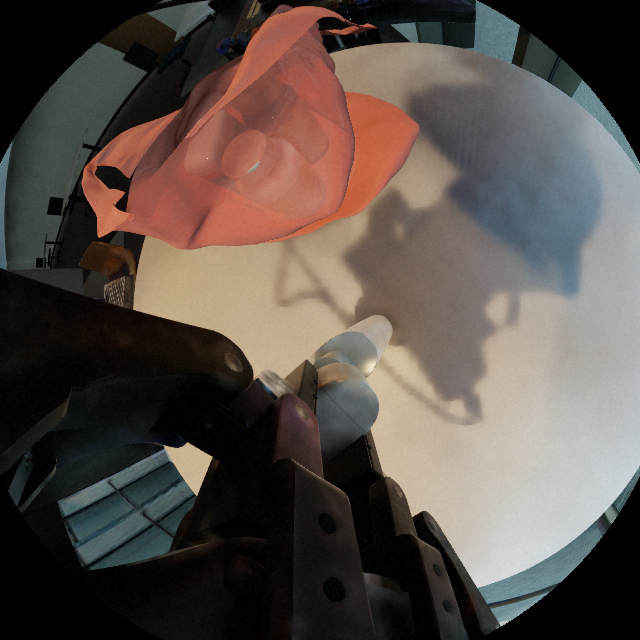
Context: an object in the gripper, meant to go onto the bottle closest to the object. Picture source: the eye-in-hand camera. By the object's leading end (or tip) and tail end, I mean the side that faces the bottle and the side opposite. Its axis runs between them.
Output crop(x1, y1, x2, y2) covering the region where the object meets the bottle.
crop(280, 340, 420, 480)
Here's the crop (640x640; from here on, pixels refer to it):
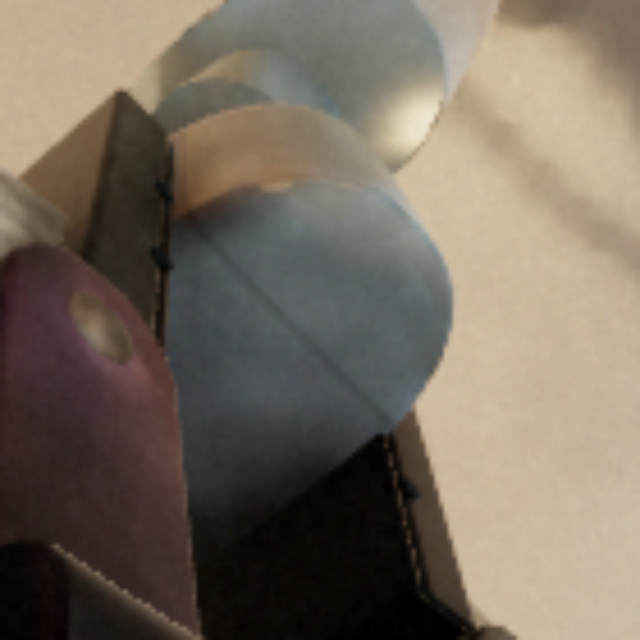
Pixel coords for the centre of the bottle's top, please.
[222, 163]
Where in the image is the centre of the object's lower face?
[183, 301]
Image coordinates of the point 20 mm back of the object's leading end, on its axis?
[191, 409]
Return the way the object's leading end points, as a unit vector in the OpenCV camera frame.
[-0.03, -0.09, 1.00]
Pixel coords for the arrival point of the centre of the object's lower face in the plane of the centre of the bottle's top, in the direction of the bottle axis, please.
[231, 246]
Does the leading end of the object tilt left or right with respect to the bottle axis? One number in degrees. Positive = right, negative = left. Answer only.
-23
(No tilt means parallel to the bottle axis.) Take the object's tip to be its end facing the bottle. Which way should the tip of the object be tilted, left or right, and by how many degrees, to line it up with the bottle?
Right, 23 degrees
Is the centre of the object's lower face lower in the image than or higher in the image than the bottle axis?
lower
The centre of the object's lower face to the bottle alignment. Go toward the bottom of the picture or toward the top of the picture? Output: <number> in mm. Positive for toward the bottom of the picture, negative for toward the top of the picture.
-9.1
